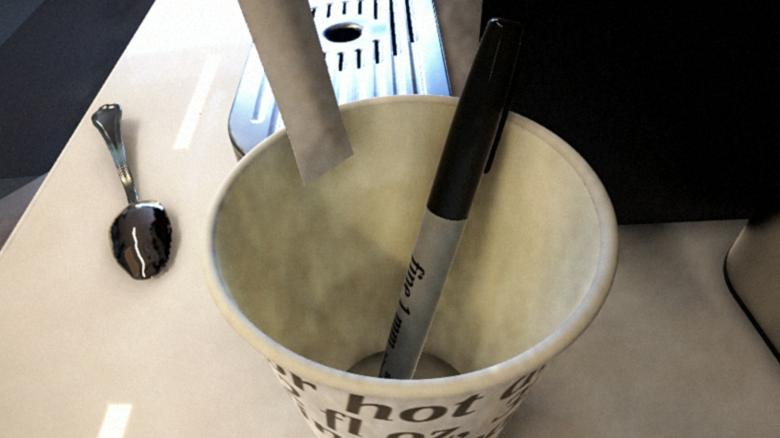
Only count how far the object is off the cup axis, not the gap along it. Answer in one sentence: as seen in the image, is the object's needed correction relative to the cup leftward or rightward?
Its needed correction is rightward.
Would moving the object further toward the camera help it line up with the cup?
Yes
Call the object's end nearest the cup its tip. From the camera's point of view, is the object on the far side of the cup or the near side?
The far side
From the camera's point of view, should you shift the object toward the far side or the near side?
The near side
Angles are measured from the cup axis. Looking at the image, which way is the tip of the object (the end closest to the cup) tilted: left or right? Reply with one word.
right
